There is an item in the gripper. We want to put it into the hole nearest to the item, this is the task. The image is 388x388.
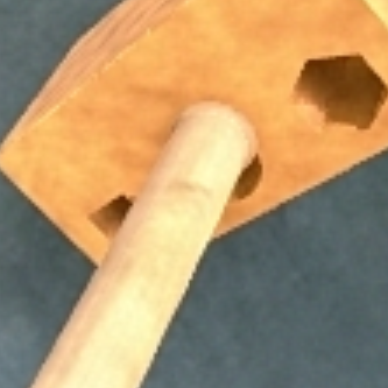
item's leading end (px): [212, 140]
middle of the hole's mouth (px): [217, 167]
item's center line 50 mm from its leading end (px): [123, 310]
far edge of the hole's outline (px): [201, 198]
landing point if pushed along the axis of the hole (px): [215, 135]

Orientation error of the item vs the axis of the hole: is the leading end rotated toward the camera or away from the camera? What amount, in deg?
0 degrees

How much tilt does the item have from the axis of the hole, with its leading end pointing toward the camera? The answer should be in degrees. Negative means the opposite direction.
0

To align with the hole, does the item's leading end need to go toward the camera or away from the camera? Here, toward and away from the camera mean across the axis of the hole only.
away

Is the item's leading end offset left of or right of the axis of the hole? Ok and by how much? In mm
left, 3.3 mm

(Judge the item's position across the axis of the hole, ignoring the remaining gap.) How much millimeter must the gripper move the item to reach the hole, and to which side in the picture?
3.3 mm to the right

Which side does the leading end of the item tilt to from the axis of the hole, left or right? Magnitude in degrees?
0 degrees
